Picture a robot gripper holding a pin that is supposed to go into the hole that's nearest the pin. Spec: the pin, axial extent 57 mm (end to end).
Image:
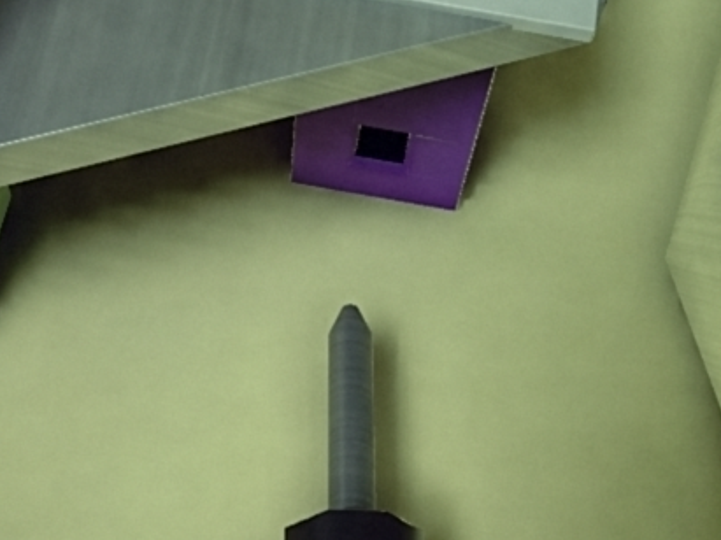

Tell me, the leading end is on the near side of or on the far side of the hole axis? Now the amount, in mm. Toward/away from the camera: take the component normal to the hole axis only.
2.4 mm to the near side
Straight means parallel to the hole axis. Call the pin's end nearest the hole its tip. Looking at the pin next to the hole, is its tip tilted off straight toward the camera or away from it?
Its tip is tilted off away from the camera.
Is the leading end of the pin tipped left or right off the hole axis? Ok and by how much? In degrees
10° left
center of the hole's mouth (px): (381, 148)
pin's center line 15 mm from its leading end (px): (350, 419)
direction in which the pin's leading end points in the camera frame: [0.02, -0.88, 0.48]
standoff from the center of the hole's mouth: 24.7 mm
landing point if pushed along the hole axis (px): (384, 135)
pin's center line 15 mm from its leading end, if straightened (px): (326, 423)
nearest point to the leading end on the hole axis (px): (347, 317)
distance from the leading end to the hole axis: 2.4 mm
